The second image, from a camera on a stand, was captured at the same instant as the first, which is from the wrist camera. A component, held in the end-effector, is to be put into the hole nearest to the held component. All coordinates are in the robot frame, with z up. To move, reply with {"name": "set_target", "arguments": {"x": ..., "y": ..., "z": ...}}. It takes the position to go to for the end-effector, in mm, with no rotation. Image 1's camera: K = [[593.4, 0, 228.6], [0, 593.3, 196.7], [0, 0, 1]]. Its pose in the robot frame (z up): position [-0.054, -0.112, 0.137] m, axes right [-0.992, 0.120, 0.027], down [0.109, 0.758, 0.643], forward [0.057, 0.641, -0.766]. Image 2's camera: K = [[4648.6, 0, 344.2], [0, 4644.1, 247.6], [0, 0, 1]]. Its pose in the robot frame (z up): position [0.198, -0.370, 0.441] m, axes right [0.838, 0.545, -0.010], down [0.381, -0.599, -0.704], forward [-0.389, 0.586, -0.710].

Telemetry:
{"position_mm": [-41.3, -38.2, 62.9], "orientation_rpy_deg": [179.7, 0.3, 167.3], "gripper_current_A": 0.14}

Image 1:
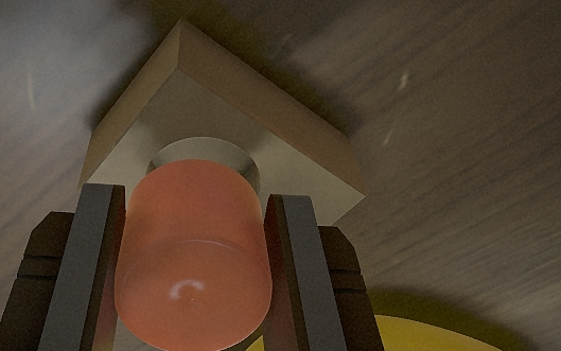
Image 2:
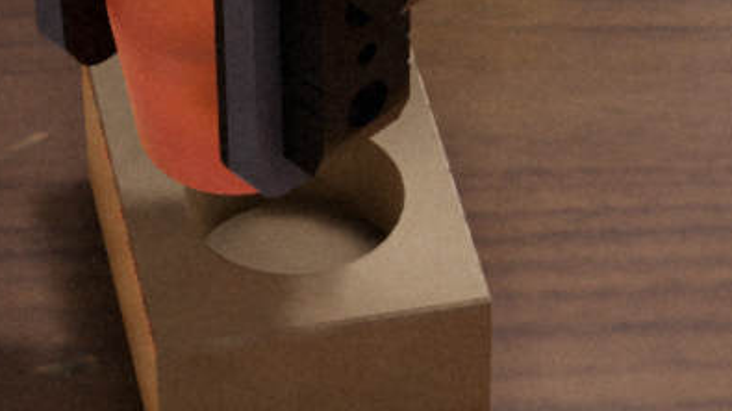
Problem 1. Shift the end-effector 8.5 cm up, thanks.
{"name": "set_target", "arguments": {"x": -41.3, "y": -38.2, "z": 147.9}}
